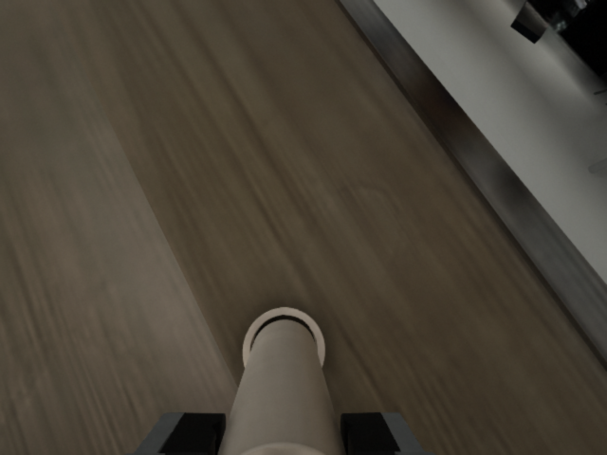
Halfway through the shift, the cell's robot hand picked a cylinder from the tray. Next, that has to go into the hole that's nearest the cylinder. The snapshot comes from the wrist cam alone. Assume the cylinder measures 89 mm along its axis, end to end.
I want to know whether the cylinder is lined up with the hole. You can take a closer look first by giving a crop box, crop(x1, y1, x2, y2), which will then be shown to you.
crop(150, 235, 370, 455)
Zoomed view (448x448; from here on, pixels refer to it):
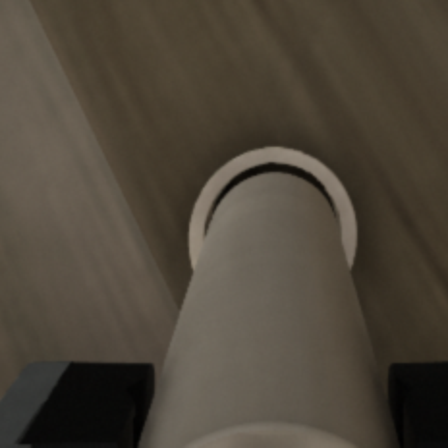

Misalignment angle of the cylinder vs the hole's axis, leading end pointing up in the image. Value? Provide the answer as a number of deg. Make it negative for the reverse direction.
12.5

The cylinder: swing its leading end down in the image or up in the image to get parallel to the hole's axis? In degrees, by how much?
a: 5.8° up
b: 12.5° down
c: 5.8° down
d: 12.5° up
b

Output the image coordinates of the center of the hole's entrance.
(273, 234)

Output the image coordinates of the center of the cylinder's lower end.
(273, 237)

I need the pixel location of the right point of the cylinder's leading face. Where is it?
(338, 236)

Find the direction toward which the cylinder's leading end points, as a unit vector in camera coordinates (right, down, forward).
[-0.05, 0.04, 1.00]

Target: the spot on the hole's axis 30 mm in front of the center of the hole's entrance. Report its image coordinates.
(272, 255)

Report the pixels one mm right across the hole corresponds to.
4.2

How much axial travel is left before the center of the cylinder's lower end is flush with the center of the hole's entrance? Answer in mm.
Unclear from nearly end-on: roughly 0 to 14 mm. A side view would help.

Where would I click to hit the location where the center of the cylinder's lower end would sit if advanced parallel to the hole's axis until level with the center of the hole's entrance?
(273, 232)

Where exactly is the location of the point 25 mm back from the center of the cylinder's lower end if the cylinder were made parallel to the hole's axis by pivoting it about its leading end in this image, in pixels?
(272, 254)
